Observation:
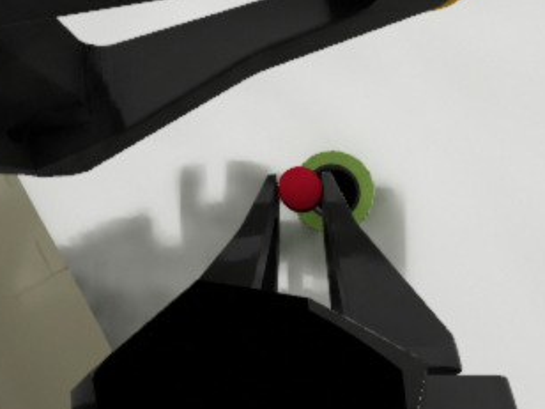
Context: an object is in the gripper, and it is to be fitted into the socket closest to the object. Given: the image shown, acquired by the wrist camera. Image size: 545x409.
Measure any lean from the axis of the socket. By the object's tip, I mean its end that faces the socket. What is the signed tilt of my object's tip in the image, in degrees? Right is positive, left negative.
-14°
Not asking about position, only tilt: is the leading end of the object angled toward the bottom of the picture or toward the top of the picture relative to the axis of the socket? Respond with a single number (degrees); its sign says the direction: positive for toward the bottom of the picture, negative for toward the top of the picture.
-1
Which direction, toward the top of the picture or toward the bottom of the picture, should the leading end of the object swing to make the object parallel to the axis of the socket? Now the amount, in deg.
Down, 1 degree
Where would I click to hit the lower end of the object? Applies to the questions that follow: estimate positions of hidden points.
x=300, y=190
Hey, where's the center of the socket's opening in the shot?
x=331, y=192
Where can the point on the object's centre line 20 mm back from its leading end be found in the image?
x=304, y=189
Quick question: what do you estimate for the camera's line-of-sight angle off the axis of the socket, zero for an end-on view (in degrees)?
5 degrees
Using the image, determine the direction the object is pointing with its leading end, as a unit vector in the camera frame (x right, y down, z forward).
[-0.02, -0.04, 1.00]
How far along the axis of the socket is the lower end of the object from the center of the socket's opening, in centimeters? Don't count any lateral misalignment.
Can't tell exactly from nearly end-on: roughly 0.20 to 1.90 cm. A side view would settle it.
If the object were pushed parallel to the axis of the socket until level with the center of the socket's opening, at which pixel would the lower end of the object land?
x=306, y=191
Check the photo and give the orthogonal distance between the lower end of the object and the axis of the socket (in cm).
1.11 cm
